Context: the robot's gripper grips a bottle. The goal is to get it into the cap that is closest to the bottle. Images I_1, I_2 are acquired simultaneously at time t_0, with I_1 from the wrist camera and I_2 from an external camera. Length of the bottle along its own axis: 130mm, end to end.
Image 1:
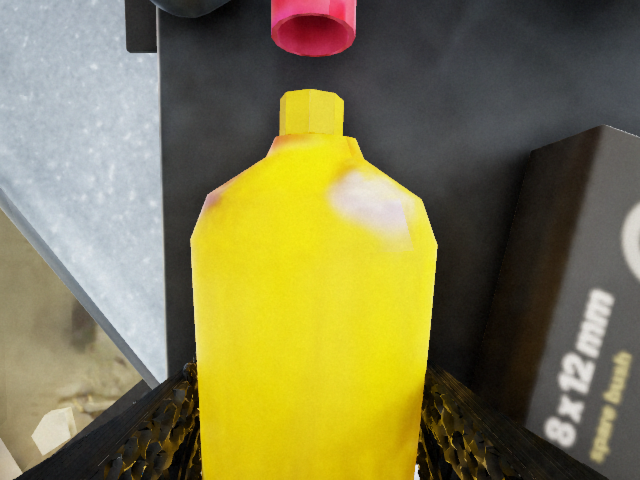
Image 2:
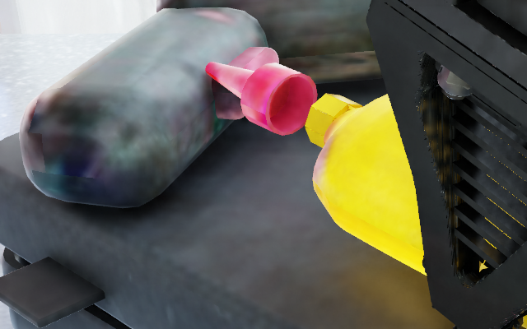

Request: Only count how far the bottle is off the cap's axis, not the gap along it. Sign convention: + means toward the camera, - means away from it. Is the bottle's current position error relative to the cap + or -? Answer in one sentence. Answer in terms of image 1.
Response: The error is +.

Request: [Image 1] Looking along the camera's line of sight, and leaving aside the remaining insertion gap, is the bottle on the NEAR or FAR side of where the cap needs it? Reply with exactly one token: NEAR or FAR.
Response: NEAR

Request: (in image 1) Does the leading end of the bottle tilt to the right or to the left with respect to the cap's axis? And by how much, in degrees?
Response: Left, 1°

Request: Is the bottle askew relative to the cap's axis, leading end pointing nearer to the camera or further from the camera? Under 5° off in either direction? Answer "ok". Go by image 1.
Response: ok
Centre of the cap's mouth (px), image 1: (313, 36)
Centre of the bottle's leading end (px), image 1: (311, 100)
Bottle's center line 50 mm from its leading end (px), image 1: (306, 300)
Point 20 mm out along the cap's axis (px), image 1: (310, 124)
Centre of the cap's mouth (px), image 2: (291, 104)
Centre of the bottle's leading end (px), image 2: (325, 118)
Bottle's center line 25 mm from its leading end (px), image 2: (389, 149)
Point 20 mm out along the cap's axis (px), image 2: (337, 127)
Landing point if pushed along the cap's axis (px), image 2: (292, 102)
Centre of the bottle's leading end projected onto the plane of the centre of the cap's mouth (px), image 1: (314, 35)

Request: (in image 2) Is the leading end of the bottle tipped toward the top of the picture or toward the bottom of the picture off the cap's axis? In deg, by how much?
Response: 0°
